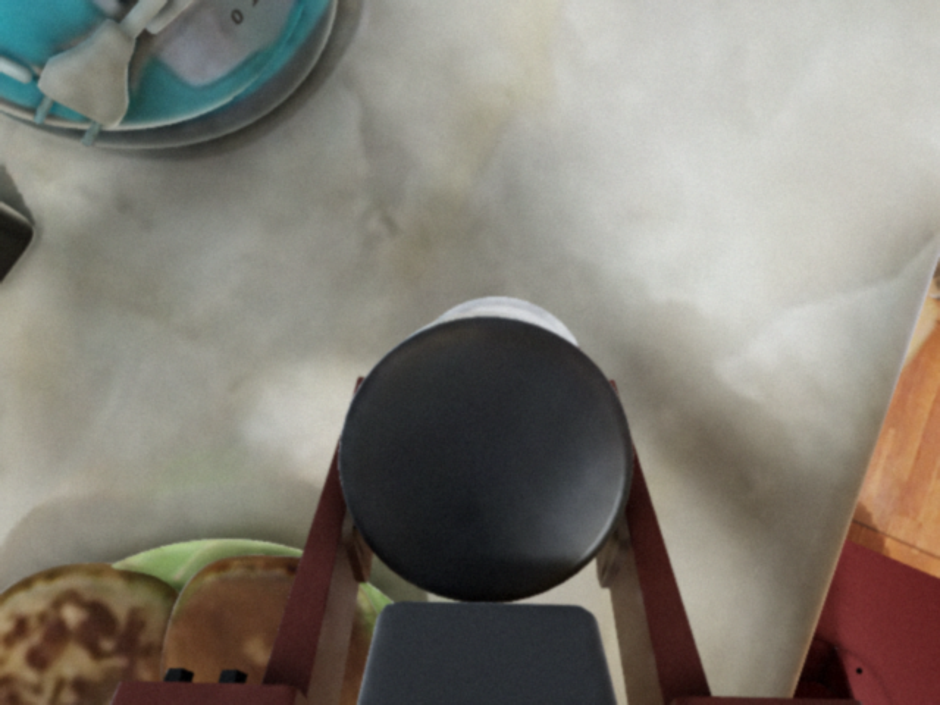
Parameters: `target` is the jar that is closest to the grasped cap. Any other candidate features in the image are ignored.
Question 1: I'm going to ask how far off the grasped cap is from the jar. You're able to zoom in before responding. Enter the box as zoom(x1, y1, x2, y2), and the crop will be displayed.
zoom(190, 145, 750, 705)
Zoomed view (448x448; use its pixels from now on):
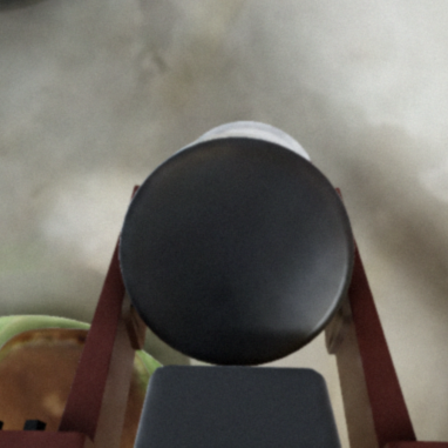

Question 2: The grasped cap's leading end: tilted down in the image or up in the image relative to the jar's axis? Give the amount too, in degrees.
up, 15°

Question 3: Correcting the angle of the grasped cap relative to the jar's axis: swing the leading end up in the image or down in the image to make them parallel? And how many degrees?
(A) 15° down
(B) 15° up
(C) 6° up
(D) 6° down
A

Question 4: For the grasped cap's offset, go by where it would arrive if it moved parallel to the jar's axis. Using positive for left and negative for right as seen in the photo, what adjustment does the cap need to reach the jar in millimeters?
-3.0 mm

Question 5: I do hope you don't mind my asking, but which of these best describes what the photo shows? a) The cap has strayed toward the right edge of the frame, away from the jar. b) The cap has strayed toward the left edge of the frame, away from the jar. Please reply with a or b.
b

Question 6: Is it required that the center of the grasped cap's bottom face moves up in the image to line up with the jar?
yes

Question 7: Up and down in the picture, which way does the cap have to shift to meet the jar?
Up
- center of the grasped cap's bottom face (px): [235, 229]
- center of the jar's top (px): [245, 193]
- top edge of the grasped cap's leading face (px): [235, 132]
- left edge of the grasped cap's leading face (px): [139, 229]
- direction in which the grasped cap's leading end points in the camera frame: [0.01, -0.12, 0.99]
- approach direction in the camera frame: [0.02, 0.15, 0.99]

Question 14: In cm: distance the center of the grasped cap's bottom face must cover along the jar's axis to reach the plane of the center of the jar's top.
Hard to tell from nearly end-on: probably 0.00 to 1.10 cm. A look from the side would help.
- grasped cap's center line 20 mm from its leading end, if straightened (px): [235, 228]
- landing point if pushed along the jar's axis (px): [235, 229]
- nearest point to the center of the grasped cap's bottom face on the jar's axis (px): [246, 190]
